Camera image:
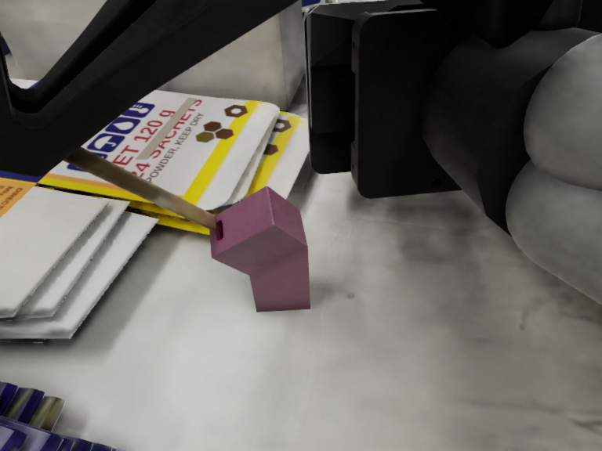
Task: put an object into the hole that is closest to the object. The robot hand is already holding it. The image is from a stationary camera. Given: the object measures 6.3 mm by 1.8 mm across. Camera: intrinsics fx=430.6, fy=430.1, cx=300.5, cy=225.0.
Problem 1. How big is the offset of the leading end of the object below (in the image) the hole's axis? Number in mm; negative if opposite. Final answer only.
-1.2
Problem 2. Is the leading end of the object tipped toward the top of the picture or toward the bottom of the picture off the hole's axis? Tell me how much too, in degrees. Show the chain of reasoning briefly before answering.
Leading end at [213, 222]
50 mm back along its center line: [75, 155]
If it were straight, that would be at [76, 147]
The difference has a component of 7.5 px toward the bottom of the picture
At about 3.99 px/mm, that's 7.5 / 3.99 = 1.9 mm
Its back end leans asin(1.9 / 50) = 2° that way, so its leading end points toward the top of the picture
Answer: Up, 2°
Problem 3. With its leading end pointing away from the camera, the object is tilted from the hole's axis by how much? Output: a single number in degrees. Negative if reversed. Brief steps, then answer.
Leading end at [213, 222]
50 mm back along its center line: [75, 155]
If it were straight, that would be at [76, 147]
The difference has a component of 3.0 px nearer to the camera
At about 1.58 px/mm, that's 3.0 / 1.58 = 1.9 mm
Its back end leans asin(1.9 / 50) = 2° that way, so its leading end points further from the camera
Answer: 2
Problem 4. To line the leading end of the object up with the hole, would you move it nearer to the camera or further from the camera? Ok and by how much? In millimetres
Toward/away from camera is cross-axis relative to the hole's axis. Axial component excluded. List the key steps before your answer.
Leading end at [213, 222], hole at [219, 230]
Gap along the axis ≈ 0.7 mm
Pushed straight in, it lands at [214, 223]
Its miss has a component of 7.5 px further from the camera
Scale that way ≈ 1.89 px/mm
Offset = 7.5 / 1.89 = 4.0 mm
Answer: Nearer, 4.0 mm
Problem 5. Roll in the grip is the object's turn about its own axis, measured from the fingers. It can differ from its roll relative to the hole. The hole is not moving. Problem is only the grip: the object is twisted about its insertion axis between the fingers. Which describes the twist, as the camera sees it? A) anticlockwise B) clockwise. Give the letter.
B
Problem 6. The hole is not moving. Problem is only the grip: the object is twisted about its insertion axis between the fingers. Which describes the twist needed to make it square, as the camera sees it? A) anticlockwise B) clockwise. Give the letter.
A
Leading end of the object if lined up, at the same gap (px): [218, 229]
